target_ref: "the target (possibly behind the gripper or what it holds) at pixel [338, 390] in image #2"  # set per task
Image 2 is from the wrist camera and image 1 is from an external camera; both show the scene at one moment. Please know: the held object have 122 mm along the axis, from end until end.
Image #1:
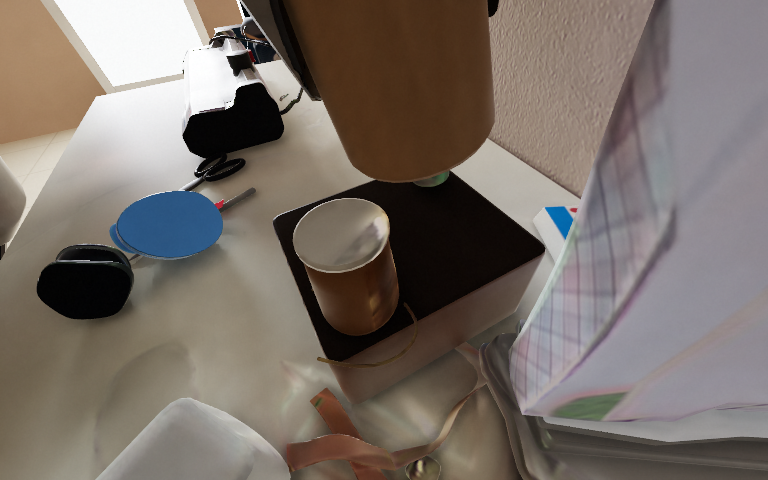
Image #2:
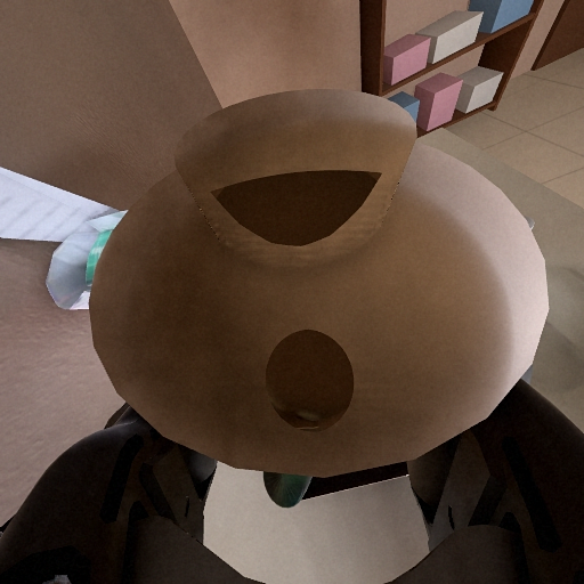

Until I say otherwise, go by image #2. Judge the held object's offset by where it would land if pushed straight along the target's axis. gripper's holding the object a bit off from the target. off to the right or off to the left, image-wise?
to the left
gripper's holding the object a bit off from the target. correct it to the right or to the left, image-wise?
to the right
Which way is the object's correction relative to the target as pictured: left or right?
Right
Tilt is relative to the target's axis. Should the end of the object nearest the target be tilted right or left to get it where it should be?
right
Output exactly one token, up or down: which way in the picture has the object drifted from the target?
up
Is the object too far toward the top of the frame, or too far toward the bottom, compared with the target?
Too far toward the top
